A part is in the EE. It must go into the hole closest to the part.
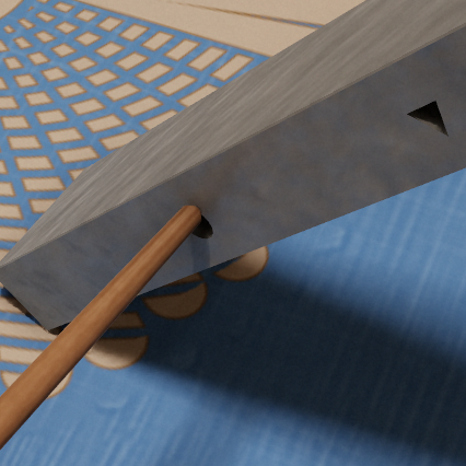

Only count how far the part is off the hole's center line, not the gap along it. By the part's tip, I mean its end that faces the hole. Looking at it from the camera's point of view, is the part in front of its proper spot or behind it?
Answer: front

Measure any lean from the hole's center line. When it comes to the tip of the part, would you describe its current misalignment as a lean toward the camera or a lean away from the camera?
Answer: Away

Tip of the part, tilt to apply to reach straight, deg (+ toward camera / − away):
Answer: 4.3°

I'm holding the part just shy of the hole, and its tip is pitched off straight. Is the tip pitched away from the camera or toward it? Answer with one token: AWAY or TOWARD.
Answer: AWAY
